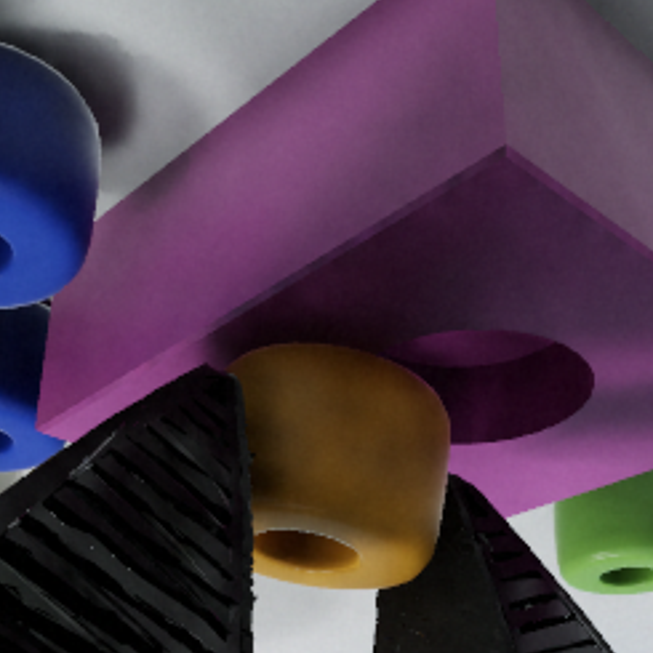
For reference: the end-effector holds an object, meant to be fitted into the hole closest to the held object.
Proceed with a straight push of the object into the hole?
Not yet. Tilt the object's back end 9.0° right, pivoting on its leading end. Shift the object 16 mm right and 4 mm farther from the camera. Then push it straight in.
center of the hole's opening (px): (470, 392)
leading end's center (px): (334, 397)
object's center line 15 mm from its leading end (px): (312, 517)
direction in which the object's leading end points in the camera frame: [0.15, -0.89, 0.43]
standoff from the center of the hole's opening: 2 mm
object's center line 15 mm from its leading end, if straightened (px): (333, 519)
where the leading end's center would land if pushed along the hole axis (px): (334, 378)
